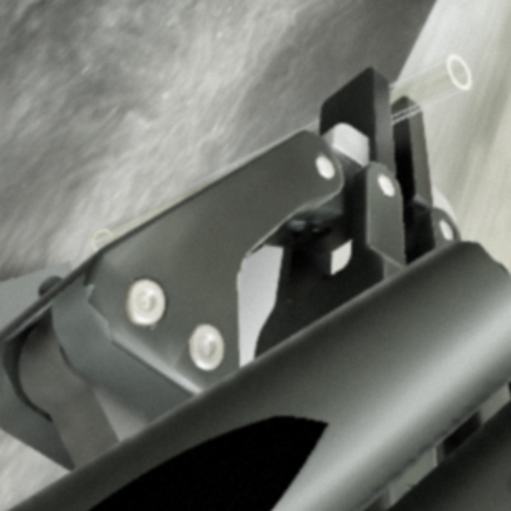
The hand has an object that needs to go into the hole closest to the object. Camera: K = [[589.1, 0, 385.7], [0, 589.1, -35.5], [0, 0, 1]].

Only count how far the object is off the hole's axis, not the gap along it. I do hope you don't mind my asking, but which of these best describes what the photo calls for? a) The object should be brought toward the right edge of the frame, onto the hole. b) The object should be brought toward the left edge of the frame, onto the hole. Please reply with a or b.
b
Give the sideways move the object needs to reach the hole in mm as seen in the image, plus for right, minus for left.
-2.7 mm
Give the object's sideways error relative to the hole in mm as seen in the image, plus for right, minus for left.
+2.7 mm
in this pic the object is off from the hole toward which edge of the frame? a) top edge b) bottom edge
a
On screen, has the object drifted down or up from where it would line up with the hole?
Up
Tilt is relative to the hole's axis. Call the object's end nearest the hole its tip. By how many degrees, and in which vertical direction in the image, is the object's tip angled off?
9° up
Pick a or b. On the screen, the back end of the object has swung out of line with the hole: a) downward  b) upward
a
